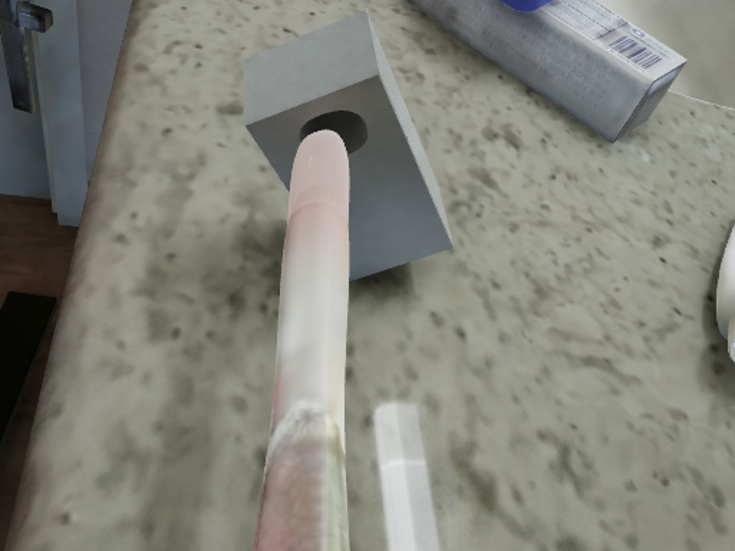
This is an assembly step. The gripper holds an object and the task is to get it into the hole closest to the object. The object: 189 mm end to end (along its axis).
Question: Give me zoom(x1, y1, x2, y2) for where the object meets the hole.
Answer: zoom(230, 80, 440, 290)
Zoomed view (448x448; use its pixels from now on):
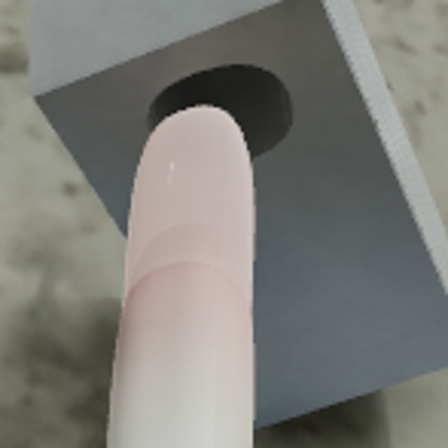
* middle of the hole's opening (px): [220, 118]
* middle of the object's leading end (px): [197, 125]
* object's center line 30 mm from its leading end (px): [185, 326]
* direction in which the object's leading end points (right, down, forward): [-0.01, -0.72, 0.69]
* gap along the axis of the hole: 0.7 mm
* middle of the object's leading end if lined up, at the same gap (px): [221, 122]
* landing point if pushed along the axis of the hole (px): [196, 121]
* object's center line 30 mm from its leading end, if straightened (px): [219, 344]

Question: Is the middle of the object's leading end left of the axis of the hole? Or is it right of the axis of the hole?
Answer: left

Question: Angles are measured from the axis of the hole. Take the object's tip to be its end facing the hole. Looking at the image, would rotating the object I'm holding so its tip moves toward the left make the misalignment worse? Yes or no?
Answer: No

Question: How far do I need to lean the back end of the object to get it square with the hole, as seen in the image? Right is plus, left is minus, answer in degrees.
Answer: 5°

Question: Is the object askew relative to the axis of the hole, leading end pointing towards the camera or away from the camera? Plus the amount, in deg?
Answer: away, 5 degrees
